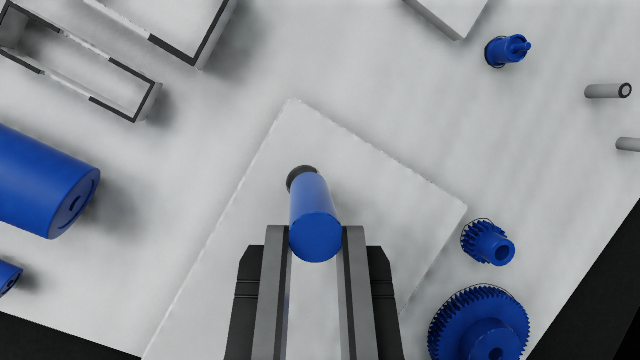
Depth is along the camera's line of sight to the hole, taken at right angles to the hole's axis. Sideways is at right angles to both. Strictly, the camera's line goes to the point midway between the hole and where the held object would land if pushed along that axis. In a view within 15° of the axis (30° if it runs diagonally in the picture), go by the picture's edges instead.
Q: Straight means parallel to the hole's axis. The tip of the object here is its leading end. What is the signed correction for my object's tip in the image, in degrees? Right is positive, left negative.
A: -6°

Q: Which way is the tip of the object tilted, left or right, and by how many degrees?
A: Right, 6 degrees

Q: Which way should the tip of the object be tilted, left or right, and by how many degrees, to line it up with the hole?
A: Left, 6 degrees
